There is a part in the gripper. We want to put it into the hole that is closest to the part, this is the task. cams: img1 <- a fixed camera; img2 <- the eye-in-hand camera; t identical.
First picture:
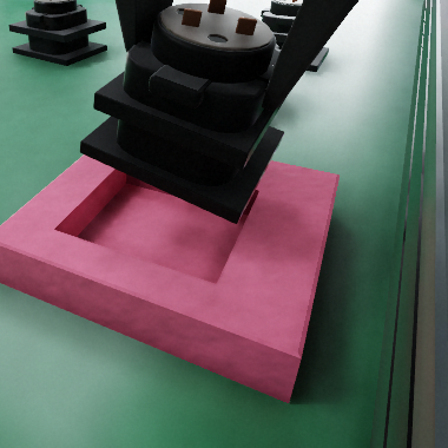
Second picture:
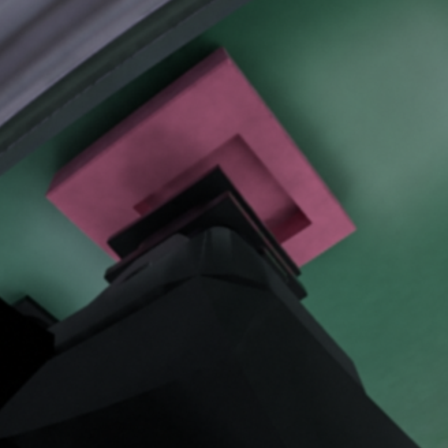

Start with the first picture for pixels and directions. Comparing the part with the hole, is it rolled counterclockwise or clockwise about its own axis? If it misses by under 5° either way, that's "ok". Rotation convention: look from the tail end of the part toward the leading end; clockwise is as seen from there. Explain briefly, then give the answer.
Across its leading end, its midline runs from [118, 119] to [261, 178]
Matched to the hole, that would run from [116, 120] to [262, 177]
So it's rolled about 2° clockwise
Final answer: ok

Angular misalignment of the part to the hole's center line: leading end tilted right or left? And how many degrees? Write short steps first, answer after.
Leading end at [185, 147]
30 mm back along its center line: [210, 46]
If it were straight, that would be at [191, 39]
The difference has a component of 18.8 px right
At about 4.19 px/mm, that's 18.8 / 4.19 = 4.5 mm
Its tail end leans asin(4.5 / 30) = 9° that way, so its leading end points left
Final answer: Left, 9°

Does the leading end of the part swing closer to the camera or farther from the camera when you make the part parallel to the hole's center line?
Closer

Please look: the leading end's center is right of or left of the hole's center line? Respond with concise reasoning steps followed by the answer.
Leading end at [185, 147], hole at [162, 209]
Gap along the axis ≈ 17.4 mm
Pushed straight in, it lands at [183, 198]
Its miss has a component of 20.6 px right
Scale that way ≈ 3.42 px/mm
Offset = 20.6 / 3.42 = 6.0 mm
Final answer: Right

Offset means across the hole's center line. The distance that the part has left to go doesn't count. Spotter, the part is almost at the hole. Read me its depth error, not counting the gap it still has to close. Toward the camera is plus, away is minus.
-6.0 mm

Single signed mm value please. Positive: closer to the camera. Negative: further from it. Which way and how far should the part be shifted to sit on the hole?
6.0
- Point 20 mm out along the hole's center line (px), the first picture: [163, 148]
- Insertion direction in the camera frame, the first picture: [0.02, 0.86, 0.51]
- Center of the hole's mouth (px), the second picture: [225, 217]
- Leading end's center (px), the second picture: [205, 255]
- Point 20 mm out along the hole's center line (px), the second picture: [234, 254]
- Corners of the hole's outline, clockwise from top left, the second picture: [131, 207], [238, 132], [312, 223], [216, 284]
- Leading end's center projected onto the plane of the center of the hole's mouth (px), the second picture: [201, 222]
